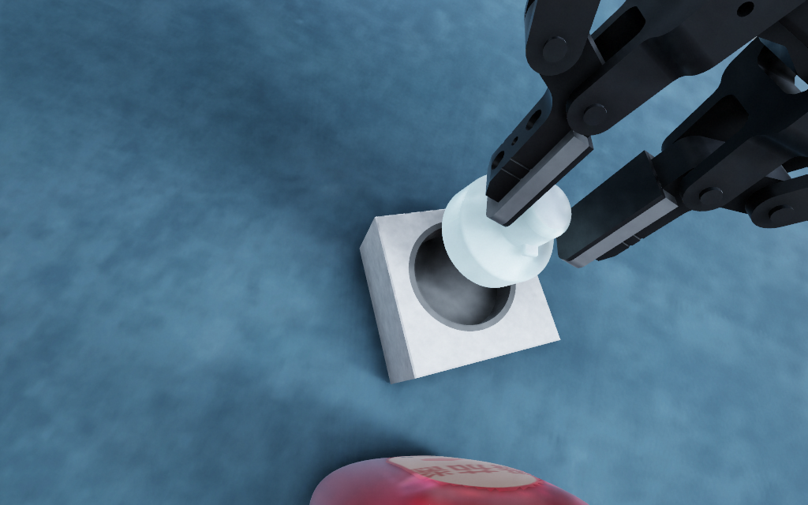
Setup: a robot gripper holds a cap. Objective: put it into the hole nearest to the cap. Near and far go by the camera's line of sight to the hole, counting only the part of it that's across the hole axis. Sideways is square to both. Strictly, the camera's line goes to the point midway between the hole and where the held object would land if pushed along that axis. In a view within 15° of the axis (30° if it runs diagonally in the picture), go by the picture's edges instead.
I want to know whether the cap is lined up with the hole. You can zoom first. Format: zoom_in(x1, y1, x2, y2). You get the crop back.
zoom_in(360, 110, 590, 340)
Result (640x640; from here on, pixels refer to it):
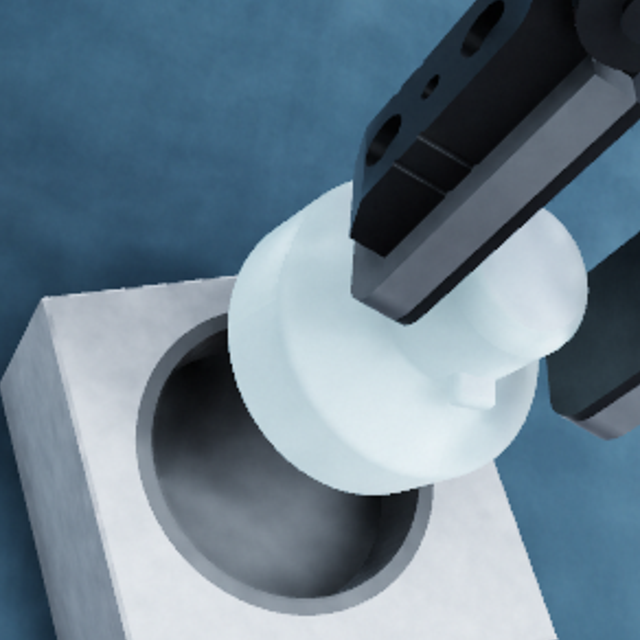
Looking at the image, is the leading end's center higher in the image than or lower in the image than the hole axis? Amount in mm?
5.9 mm higher
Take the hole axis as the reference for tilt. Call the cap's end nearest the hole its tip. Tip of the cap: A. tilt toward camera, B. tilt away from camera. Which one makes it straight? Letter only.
B
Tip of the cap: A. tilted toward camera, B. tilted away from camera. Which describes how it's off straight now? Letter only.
A
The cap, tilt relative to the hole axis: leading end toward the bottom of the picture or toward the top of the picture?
up
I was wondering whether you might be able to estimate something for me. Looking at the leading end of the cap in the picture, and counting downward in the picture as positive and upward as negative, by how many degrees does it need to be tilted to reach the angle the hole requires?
+9°
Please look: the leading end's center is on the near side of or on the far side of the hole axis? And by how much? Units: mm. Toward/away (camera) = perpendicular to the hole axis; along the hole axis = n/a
10.4 mm to the far side
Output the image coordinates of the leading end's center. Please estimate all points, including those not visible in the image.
[354, 351]
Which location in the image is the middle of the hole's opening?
[289, 454]
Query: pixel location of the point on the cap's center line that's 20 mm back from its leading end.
[444, 309]
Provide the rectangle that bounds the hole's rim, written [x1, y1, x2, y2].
[152, 322, 418, 598]
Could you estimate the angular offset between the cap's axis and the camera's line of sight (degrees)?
39
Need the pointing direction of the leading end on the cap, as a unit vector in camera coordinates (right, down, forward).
[-0.39, 0.23, 0.89]
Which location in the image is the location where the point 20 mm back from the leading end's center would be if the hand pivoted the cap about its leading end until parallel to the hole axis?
[426, 291]
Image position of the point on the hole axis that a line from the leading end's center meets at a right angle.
[333, 422]
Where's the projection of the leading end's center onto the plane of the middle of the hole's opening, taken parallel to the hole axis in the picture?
[310, 387]
